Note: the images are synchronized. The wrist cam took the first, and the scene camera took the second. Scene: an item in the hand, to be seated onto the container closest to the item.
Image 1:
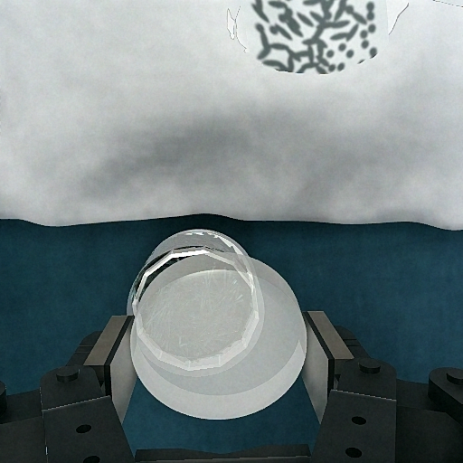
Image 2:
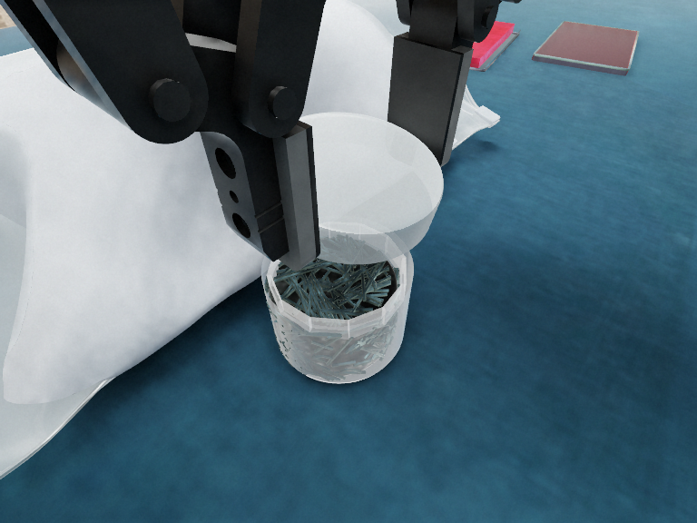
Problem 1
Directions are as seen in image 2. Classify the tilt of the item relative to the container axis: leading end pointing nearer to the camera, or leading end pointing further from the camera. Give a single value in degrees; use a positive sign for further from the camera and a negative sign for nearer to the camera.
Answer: 7
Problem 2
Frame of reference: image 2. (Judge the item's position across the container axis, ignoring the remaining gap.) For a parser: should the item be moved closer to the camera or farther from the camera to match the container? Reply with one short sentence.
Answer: It should be moved closer to the camera.
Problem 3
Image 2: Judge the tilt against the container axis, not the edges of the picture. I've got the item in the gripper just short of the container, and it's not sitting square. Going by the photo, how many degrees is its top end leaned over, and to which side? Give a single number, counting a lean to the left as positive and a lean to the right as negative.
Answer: -8°
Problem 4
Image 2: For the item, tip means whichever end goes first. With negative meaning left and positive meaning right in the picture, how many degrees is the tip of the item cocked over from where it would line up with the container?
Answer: -8°
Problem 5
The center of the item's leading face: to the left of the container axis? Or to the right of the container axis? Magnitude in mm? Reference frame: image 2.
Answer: right, 3.9 mm
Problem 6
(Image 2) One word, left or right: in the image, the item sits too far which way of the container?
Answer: right
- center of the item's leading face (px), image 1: (218, 328)
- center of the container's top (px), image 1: (196, 311)
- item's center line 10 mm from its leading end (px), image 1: (219, 345)
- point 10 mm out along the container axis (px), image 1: (194, 321)
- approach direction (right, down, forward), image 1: [-0.03, -0.18, 0.98]
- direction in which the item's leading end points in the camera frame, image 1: [-0.04, -0.35, 0.94]
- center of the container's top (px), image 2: (337, 266)
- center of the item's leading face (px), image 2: (347, 195)
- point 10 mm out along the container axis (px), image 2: (336, 244)
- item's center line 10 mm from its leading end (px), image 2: (352, 170)
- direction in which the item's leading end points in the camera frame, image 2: [-0.13, 0.61, 0.79]
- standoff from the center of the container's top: 23.4 mm
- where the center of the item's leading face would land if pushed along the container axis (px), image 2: (348, 249)
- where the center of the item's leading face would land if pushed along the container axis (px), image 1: (218, 304)
